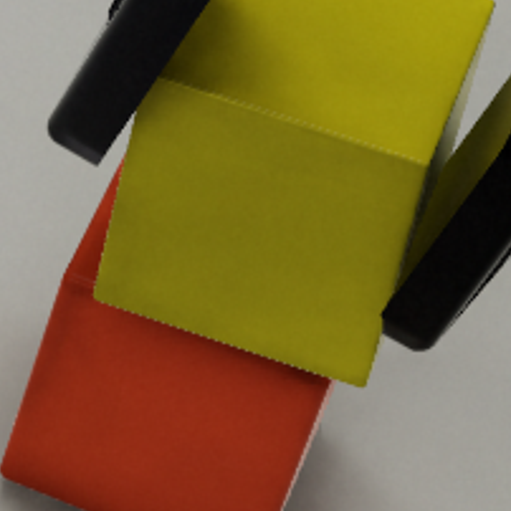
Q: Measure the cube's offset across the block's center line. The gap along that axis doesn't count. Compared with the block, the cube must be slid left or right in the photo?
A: Left
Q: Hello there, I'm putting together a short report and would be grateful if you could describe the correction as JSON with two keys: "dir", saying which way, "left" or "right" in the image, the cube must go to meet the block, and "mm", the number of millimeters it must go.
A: {"dir": "left", "mm": 3.6}
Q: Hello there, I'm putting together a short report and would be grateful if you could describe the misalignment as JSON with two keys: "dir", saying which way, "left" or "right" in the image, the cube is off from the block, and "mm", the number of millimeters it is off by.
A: {"dir": "right", "mm": 3.6}
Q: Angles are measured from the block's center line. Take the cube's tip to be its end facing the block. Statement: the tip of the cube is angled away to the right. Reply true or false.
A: true
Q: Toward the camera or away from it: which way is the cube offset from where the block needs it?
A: Toward
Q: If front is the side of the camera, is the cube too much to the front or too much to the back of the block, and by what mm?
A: Too much to the front, 5.2 mm.
